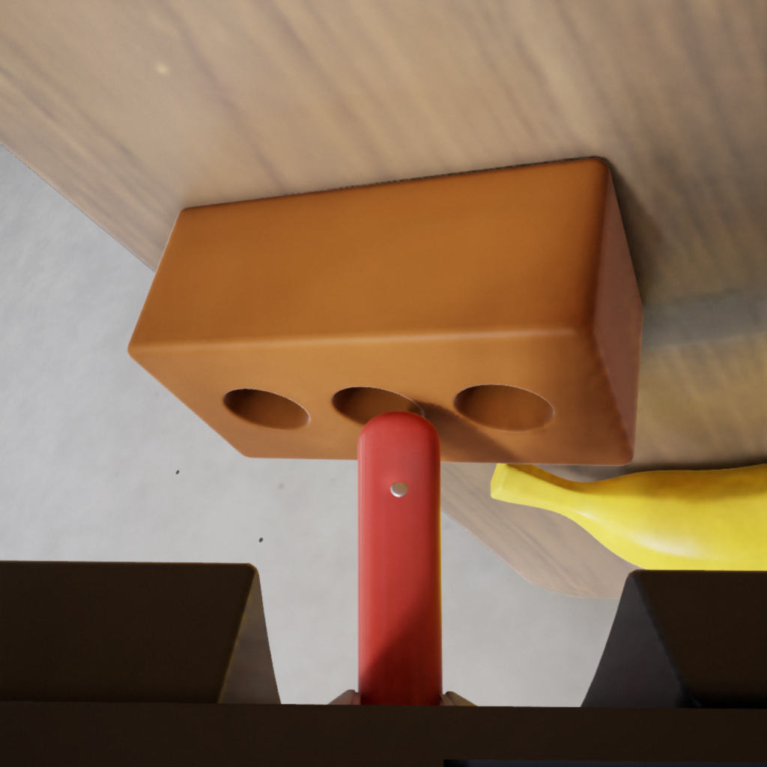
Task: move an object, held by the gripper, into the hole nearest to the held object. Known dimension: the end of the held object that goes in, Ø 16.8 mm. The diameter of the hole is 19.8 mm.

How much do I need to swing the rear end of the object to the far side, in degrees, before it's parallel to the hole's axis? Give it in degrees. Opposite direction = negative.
+1
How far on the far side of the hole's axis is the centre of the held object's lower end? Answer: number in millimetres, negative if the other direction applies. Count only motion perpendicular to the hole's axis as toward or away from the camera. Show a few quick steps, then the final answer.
Leading end at x=398, y=417, hole at x=377, y=410
Gap along the axis ≈ 3.4 mm
Pushed straight in, it lands at x=401, y=403
Its miss has a component of 11.3 px to the near side
Scale that way ≈ 2.07 px/mm
Offset = 11.3 / 2.07 = 5.5 mm
=> -5.5
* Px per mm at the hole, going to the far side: 2.0
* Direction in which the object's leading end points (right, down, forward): [0.00, -0.88, 0.48]
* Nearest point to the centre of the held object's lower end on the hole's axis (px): x=374, y=424
